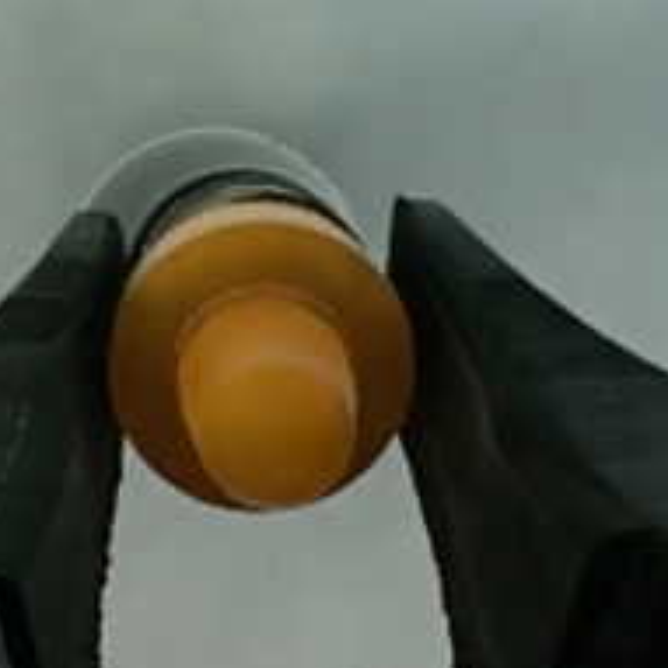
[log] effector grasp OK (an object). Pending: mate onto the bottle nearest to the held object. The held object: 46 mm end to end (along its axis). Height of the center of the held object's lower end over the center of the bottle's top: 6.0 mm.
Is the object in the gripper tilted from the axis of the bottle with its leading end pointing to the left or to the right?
Right
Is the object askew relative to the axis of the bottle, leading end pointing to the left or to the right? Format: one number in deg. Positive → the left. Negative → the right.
-5
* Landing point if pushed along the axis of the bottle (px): (248, 333)
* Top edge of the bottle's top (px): (272, 190)
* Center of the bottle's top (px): (272, 296)
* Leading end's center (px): (255, 337)
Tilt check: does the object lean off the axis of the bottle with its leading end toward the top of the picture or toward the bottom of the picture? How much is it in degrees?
Up, 5°
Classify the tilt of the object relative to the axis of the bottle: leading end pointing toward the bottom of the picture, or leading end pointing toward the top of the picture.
Up
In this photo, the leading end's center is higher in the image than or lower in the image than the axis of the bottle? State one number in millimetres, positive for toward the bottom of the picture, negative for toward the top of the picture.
+4.5
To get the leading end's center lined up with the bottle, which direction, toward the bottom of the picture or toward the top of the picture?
Up
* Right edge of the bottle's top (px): (376, 292)
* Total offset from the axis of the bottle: 5.3 mm
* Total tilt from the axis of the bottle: 7°
